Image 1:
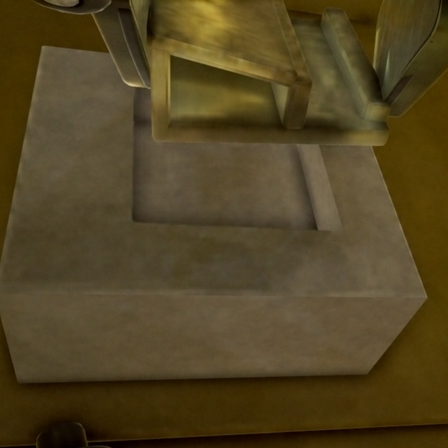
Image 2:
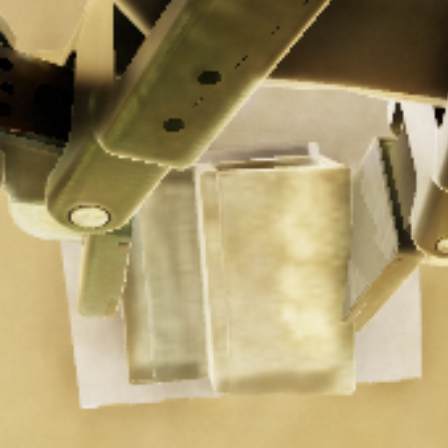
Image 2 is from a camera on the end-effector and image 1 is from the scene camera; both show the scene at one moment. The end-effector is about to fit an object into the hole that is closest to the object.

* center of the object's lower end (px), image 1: [258, 81]
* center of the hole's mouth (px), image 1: [231, 151]
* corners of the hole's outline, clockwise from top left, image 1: [133, 81], [305, 99], [343, 231], [131, 222]
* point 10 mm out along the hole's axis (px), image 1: [240, 116]
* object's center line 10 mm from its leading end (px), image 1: [264, 33]
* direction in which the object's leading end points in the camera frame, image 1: [-0.12, 0.68, 0.72]
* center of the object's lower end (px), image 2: [224, 269]
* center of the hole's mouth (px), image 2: [227, 250]
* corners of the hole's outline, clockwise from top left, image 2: [117, 159], [317, 141], [330, 340], [139, 356]
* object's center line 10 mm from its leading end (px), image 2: [232, 282]
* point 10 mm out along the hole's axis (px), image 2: [231, 258]
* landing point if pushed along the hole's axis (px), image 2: [218, 254]
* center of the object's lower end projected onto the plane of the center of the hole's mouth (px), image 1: [241, 150]

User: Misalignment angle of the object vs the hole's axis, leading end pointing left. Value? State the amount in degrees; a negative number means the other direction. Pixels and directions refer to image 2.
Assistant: 5.5

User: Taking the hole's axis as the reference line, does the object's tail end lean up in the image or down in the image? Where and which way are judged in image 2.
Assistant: down

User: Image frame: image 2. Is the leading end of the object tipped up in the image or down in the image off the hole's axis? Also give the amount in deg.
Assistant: 4.0° up

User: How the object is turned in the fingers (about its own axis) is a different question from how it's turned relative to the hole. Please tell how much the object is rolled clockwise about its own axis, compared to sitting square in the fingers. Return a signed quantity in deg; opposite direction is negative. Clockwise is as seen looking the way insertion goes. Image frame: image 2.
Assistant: -9.6

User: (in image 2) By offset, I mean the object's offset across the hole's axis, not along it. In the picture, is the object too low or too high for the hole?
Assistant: It's too low in the picture.

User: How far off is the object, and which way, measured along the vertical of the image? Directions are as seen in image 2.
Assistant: 0.9 mm toward the bottom

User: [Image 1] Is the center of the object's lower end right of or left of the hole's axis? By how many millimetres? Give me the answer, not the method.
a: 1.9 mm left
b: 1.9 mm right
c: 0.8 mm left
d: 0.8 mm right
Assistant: b

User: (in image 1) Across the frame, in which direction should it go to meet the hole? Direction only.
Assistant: left

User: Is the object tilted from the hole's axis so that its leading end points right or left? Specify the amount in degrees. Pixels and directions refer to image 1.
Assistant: 6.0° right

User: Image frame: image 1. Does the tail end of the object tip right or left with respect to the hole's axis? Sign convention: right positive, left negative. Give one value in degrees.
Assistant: -6.0
